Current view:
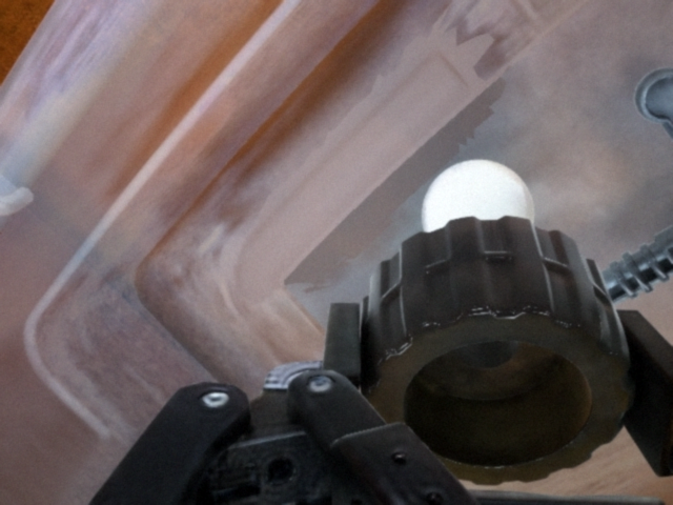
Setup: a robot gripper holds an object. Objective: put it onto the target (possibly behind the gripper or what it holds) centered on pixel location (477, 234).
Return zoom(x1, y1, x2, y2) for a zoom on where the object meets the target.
zoom(270, 120, 640, 490)
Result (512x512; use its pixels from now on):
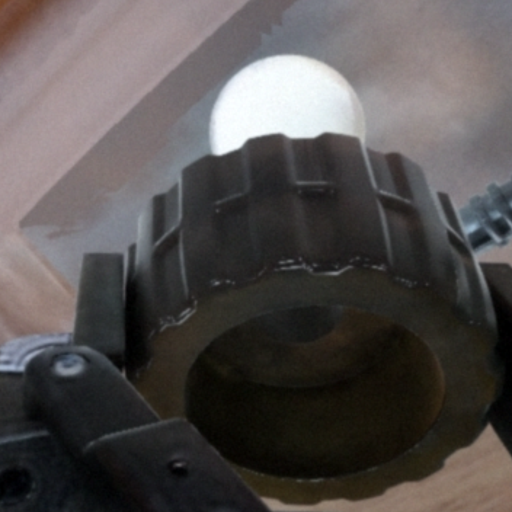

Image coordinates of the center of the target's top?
(286, 157)

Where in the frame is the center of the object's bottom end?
(291, 267)

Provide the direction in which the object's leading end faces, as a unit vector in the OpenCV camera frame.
[0.08, -0.58, 0.81]

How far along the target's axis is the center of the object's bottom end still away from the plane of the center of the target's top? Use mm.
39.8 mm

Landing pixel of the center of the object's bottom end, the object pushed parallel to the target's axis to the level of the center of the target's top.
(289, 185)

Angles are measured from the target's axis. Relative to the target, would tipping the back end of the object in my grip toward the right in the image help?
No

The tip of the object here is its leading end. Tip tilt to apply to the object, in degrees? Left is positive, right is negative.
-5.0°

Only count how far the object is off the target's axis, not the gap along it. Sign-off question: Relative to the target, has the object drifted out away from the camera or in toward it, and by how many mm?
Out away from the camera, 6.8 mm

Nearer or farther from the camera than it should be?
farther

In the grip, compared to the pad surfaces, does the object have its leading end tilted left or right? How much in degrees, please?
right, 2.4°

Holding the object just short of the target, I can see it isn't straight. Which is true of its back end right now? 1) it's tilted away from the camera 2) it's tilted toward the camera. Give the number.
1
